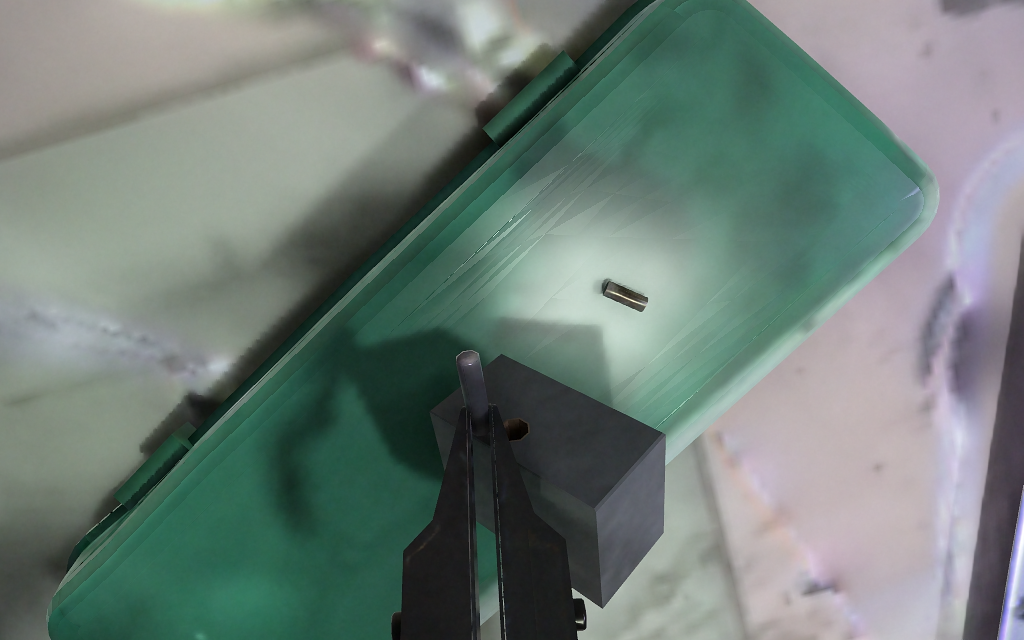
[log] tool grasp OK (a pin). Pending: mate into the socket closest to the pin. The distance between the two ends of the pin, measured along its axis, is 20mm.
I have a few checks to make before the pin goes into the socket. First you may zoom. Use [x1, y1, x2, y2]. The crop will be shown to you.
[390, 320, 560, 490]
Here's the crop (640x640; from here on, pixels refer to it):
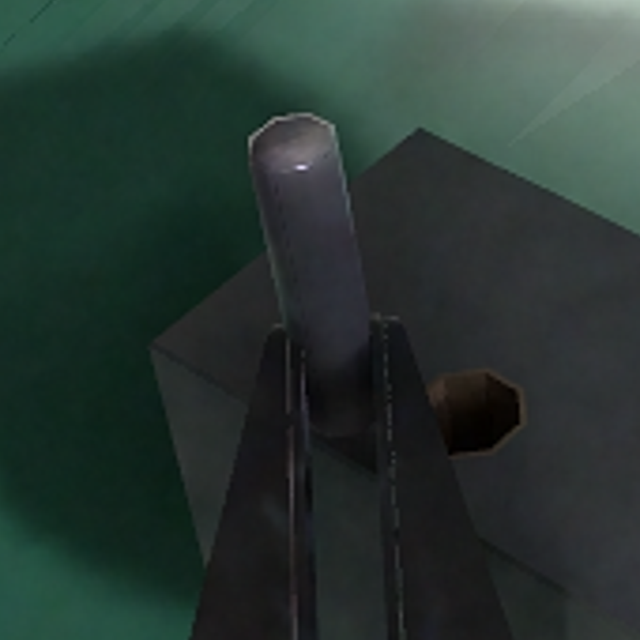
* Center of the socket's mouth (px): (466, 413)
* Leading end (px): (345, 408)
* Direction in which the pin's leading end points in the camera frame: [0.12, 0.79, 0.60]
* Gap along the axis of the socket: 4.2 mm
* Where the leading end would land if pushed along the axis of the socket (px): (356, 461)
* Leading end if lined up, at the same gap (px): (457, 360)
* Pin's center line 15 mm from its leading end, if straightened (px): (306, 209)
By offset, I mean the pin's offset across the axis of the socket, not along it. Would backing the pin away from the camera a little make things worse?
No
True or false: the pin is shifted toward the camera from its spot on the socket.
True
